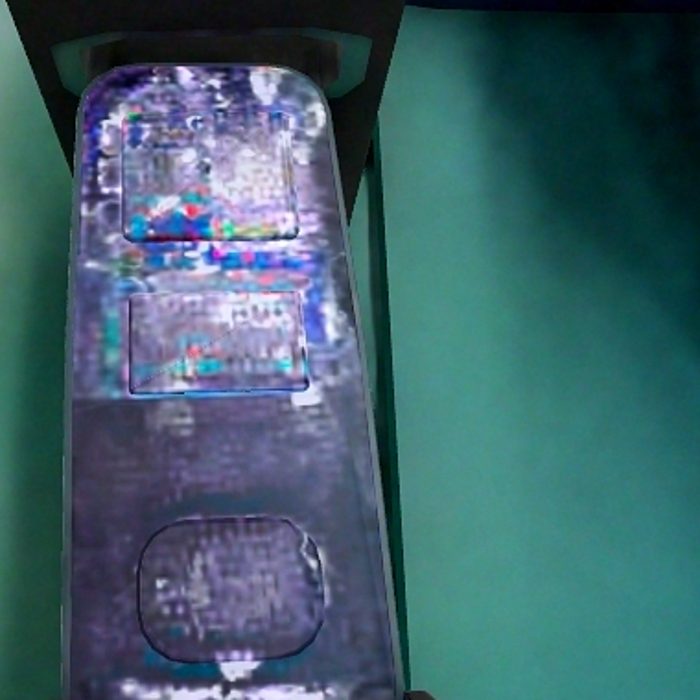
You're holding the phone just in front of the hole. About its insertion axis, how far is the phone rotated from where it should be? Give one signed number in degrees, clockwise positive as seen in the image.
+5°

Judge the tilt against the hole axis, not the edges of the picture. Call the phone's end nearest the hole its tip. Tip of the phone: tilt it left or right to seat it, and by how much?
Right by 3°

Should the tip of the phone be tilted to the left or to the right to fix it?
The tip should be tilted to the right.

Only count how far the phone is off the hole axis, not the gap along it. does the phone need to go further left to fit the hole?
no

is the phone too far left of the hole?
yes
